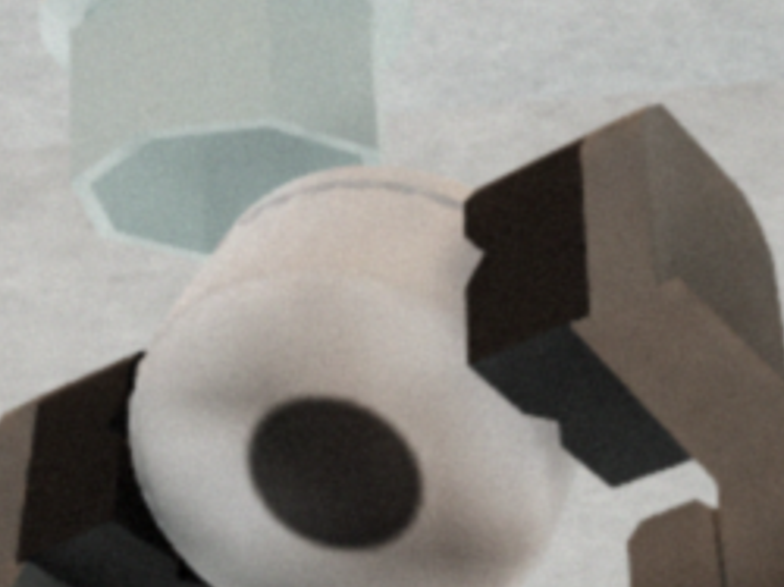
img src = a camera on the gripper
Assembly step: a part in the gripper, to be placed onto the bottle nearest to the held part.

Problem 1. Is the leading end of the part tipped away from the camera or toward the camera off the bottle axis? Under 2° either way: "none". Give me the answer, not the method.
away
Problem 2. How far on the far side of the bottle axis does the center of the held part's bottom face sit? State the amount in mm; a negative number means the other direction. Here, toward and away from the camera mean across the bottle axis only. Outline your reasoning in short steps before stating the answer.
Leading end at (399, 350), bottle at (235, 195)
Gap along the axis ≈ 15.4 mm
Pushed straight on, it lands at (387, 169)
Its miss has a component of 18.2 px toward the camera
Scale that way ≈ 5.62 px/mm
Offset = 18.2 / 5.62 = 3.2 mm
Final answer: -3.2
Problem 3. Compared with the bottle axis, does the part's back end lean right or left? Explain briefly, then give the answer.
Leading end at (399, 350)
10 mm back along its center line: (363, 418)
If it were straight, that would be at (407, 474)
The difference has a component of 43.1 px left
At about 13.59 px/mm, that's 43.1 / 13.59 = 3.2 mm
Its back end leans asin(3.2 / 10) = 19° that way, so its leading end points right
Final answer: left
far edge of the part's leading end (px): (359, 509)
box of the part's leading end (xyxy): [203, 162, 602, 522]
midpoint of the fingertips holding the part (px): (362, 297)
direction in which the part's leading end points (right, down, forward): [0.26, -0.48, 0.84]
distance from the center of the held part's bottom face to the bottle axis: 12.6 mm
